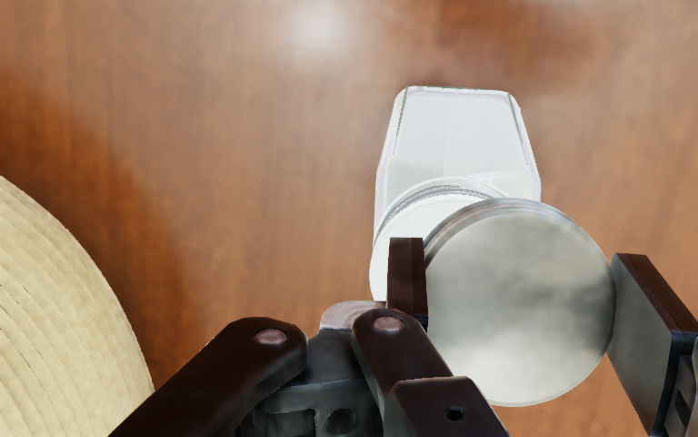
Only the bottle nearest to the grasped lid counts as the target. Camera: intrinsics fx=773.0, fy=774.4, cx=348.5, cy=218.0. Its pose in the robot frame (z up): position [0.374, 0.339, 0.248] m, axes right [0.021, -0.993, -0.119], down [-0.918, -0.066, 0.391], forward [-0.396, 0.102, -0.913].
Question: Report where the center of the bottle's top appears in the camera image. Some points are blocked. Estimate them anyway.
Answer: [453, 280]
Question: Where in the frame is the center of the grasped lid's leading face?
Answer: [505, 296]
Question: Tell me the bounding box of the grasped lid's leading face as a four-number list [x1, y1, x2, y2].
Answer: [404, 196, 606, 393]
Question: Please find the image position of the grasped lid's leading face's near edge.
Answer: [495, 197]
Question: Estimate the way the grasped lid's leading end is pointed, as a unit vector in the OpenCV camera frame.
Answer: [0.03, -0.12, 0.99]
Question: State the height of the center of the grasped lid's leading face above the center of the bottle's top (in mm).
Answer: 6.8 mm
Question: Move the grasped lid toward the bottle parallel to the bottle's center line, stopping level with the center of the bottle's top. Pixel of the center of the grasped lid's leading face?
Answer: [503, 282]
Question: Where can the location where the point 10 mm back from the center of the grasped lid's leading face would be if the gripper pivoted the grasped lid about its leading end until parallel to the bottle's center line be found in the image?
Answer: [508, 319]
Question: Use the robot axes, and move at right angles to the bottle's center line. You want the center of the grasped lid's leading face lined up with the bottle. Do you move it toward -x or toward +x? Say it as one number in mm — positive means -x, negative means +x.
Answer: 0.5
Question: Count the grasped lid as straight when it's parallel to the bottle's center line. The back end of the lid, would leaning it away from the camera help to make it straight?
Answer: Yes
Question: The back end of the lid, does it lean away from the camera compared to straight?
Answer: No
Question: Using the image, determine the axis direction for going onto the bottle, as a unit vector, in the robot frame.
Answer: [0.00, 0.00, -1.00]
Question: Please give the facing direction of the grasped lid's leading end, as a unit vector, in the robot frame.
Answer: [-0.28, 0.08, -0.96]
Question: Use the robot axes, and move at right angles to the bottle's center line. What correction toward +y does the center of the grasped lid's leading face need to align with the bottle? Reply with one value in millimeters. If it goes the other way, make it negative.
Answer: 11.4
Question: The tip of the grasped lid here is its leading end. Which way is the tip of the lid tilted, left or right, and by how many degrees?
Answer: Left, 7 degrees
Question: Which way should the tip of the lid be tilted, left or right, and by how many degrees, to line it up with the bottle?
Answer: Right, 7 degrees
